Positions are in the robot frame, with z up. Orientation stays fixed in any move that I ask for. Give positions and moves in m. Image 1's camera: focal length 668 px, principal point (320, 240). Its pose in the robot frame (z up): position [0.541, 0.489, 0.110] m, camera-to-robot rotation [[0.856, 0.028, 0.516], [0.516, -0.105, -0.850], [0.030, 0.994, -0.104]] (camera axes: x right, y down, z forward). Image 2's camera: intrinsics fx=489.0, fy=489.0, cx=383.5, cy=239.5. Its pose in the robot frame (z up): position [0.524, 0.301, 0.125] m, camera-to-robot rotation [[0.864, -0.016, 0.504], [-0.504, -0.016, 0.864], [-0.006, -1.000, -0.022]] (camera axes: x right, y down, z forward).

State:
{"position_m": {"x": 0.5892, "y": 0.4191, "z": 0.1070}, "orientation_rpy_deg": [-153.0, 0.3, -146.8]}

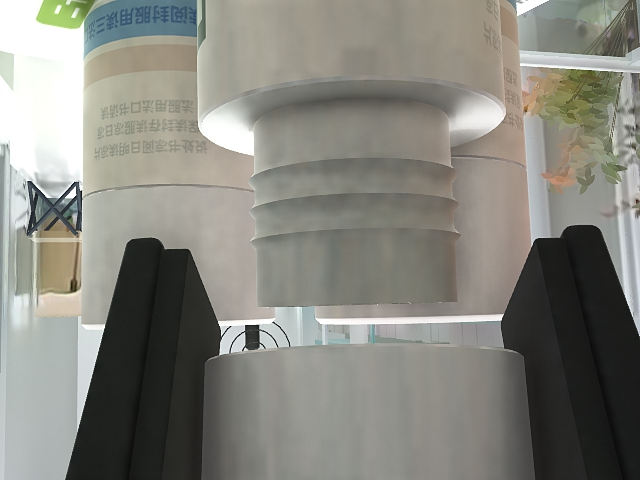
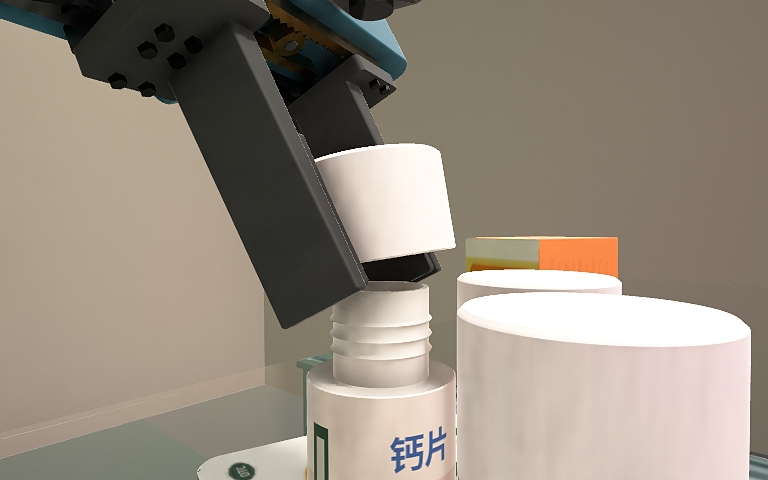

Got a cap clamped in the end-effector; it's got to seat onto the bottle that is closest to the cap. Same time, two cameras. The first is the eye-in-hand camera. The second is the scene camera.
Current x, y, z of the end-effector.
{"x": 0.5892, "y": 0.4191, "z": 0.1070}
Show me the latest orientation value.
[-153.0, 0.3, -146.8]
